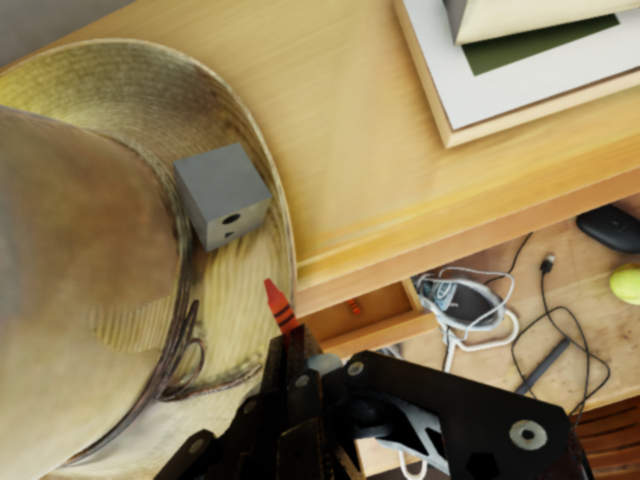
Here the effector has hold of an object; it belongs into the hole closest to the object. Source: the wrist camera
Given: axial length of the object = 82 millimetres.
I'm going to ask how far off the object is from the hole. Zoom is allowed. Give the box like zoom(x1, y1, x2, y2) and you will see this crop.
zoom(150, 180, 350, 380)
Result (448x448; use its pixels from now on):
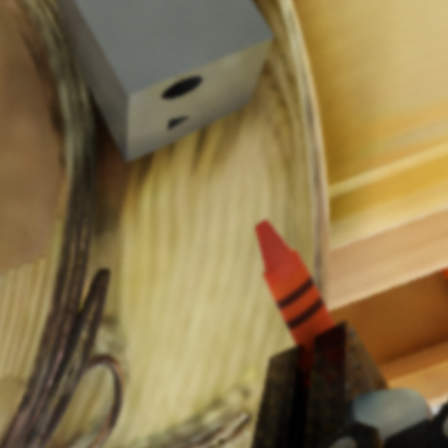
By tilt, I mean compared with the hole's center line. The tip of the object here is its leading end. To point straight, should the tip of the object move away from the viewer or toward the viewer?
away
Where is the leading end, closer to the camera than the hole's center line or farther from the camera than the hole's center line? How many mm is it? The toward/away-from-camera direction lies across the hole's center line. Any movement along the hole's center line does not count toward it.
1 mm closer
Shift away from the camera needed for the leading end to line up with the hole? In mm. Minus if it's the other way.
1
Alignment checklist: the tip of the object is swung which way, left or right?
right
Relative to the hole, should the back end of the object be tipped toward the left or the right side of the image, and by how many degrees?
Toward the right side, 4 degrees
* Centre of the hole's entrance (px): [182, 87]
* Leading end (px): [260, 221]
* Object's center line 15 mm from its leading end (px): [291, 285]
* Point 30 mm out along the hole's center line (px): [249, 202]
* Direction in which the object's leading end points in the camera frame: [-0.46, -0.88, 0.11]
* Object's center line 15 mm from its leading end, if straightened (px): [295, 282]
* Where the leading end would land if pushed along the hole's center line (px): [181, 87]
